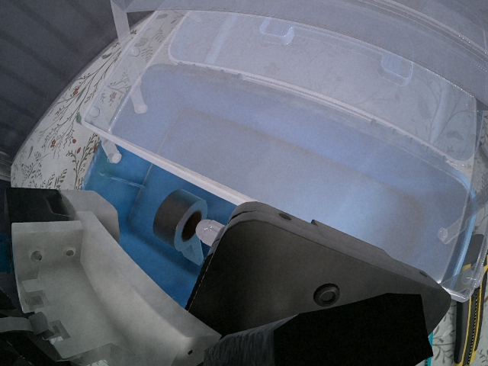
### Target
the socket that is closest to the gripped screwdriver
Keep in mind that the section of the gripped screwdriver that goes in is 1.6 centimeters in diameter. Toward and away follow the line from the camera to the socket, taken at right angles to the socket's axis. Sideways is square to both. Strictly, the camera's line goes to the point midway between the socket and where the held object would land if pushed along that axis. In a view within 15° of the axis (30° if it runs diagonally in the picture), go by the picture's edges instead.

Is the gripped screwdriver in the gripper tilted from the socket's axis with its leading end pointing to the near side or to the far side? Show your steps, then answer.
If it were straight, the gripped screwdriver would be seen about 68° from end-on
It's seen about 78° from end-on
Its rear end leans 78 - 68 = 10° to the far side, so its leading end points to the near side
Answer: Near side
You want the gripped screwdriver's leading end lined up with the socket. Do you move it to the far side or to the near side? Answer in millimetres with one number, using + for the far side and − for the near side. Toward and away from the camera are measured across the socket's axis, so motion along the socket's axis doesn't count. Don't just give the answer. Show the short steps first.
Leading end at (197, 225), socket at (191, 226)
Gap along the axis ≈ 1.7 mm
Pushed straight in, it lands at (195, 224)
Its miss has a component of 2.1 px to the far side
Scale that way ≈ 0.59 px/mm
Offset = 2.1 / 0.59 = 3.6 mm
Answer: -3.6
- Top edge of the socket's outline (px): (199, 212)
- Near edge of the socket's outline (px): (186, 222)
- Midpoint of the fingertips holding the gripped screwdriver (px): (268, 258)
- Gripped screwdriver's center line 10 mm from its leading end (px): (210, 232)
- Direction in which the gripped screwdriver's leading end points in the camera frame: [-0.90, -0.42, 0.11]
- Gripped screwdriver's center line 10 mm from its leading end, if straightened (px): (210, 232)
